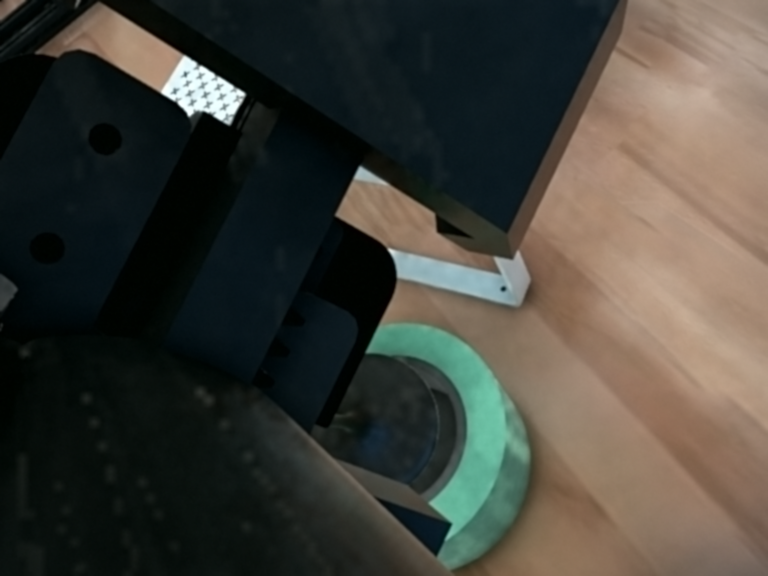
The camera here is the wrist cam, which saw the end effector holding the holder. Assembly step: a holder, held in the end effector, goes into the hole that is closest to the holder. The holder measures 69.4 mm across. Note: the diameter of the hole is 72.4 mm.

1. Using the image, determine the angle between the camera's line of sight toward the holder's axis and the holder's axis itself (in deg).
16.9
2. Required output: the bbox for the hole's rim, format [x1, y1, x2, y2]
[322, 364, 456, 506]
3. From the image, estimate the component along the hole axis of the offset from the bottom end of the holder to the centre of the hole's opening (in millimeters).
12.9
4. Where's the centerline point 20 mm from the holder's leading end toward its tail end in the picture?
[357, 422]
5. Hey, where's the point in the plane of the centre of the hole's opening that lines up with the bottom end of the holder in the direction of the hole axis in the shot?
[379, 431]
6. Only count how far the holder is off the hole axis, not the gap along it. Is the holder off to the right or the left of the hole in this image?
The left
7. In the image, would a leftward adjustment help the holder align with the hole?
No
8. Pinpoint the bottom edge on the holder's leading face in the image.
[374, 497]
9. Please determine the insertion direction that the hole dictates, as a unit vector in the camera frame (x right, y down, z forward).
[0.37, 0.44, 0.82]
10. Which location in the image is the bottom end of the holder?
[369, 424]
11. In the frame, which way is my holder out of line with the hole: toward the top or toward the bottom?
top
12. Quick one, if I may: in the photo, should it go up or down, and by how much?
Down, 1.1 mm
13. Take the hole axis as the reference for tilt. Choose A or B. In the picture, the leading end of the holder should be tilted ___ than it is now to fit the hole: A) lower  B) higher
A
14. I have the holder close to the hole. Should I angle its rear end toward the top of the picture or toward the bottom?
Top
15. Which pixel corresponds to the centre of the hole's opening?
[387, 432]
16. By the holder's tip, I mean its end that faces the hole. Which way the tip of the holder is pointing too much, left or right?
It points too much to the left.
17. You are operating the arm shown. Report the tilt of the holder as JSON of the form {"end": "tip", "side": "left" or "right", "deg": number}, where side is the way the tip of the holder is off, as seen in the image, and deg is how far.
{"end": "tip", "side": "left", "deg": 5.1}
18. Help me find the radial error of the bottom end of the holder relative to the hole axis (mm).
4.3
